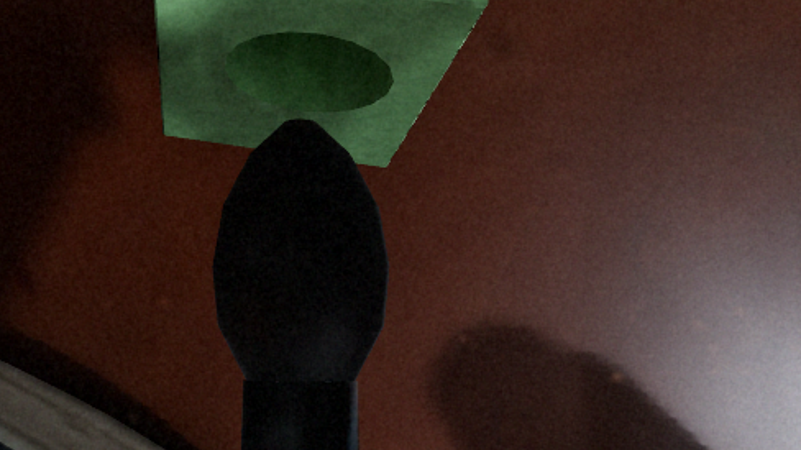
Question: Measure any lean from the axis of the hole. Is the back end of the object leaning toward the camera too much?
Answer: No

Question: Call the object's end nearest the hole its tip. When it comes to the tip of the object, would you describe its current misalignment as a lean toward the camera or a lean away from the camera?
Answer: Toward

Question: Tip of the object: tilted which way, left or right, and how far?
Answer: 6° to the left

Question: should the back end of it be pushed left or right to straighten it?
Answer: left
